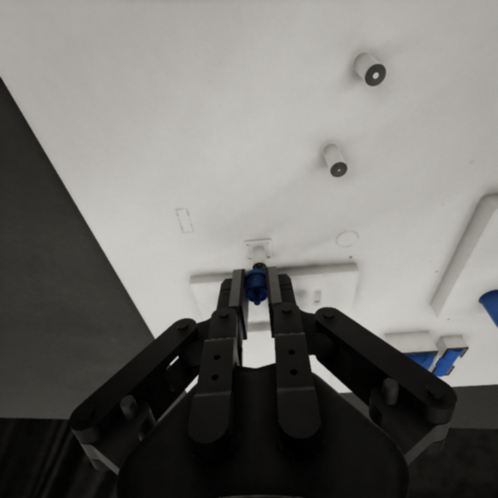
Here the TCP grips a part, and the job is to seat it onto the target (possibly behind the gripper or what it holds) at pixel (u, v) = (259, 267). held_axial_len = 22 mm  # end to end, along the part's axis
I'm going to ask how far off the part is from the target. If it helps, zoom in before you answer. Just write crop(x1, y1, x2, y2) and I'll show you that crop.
crop(220, 240, 320, 340)
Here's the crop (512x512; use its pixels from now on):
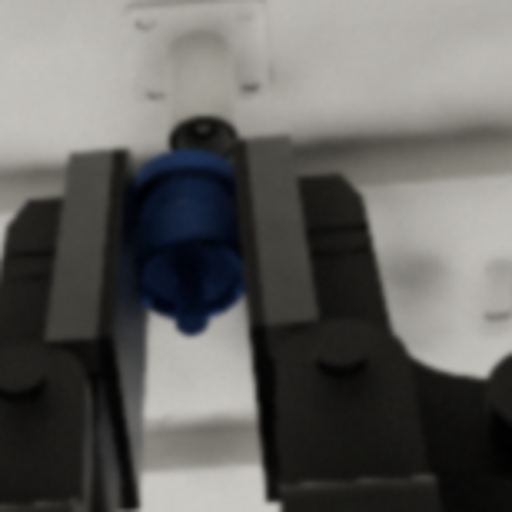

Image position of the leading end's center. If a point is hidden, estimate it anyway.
(187, 193)

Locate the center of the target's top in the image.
(203, 143)

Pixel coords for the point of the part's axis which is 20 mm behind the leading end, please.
(192, 312)

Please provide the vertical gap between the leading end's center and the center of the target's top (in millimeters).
5.2 mm

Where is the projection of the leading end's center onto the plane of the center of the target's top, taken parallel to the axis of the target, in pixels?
(186, 161)

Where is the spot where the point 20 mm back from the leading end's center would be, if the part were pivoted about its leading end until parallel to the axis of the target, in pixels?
(193, 330)

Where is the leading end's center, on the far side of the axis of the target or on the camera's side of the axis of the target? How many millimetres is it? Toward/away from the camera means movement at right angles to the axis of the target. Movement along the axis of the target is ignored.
Far side, 3.0 mm

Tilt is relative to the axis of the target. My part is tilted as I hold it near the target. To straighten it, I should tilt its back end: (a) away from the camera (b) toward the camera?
a

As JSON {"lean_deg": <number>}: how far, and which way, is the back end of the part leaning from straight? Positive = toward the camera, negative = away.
{"lean_deg": 9}
